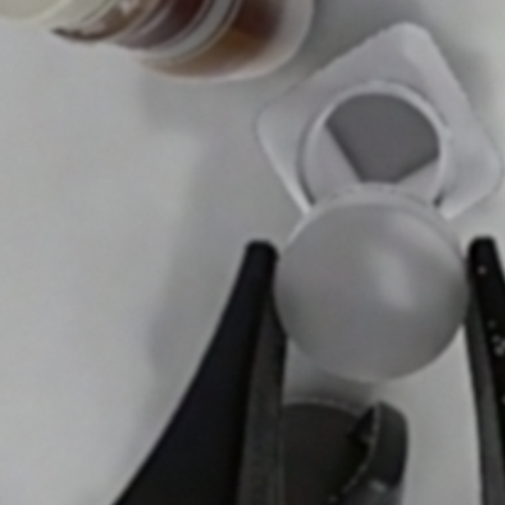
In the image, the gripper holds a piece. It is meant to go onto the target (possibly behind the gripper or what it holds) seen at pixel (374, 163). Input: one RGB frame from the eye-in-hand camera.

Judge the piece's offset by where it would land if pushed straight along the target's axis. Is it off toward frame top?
No
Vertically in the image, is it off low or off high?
Low
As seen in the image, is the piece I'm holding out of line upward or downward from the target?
downward
